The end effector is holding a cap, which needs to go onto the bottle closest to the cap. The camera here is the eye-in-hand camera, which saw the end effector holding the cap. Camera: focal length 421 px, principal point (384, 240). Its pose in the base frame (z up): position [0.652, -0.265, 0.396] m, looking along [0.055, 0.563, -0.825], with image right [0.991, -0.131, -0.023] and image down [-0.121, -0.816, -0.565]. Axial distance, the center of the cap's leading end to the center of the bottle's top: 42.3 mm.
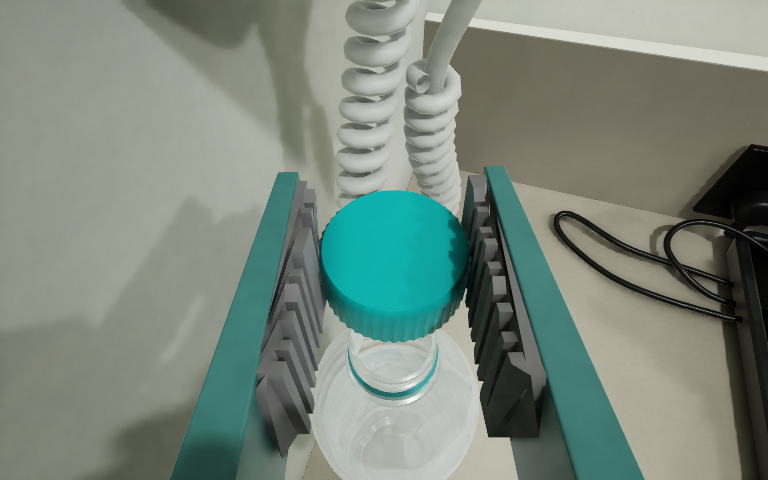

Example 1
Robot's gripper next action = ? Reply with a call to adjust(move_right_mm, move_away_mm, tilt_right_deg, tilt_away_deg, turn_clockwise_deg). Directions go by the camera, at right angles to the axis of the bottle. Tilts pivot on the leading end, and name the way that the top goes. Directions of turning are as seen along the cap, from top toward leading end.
adjust(-0.6, 1.8, 0, -1, 0)

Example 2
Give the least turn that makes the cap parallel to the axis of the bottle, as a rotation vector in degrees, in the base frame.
[1, 0, 0]

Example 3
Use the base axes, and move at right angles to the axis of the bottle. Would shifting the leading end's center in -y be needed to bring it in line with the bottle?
No

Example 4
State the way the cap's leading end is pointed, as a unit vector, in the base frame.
[-0.01, -0.01, -1.00]
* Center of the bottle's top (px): (392, 337)
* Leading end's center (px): (394, 274)
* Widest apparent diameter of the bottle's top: 91 px
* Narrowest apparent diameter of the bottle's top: 85 px
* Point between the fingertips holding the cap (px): (391, 215)
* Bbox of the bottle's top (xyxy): [347, 296, 438, 383]
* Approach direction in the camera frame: [0.02, 0.57, 0.82]
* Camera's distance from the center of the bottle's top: 13.4 cm
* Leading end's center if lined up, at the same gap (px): (391, 268)
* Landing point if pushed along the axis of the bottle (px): (394, 343)
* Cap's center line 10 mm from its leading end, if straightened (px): (393, 250)
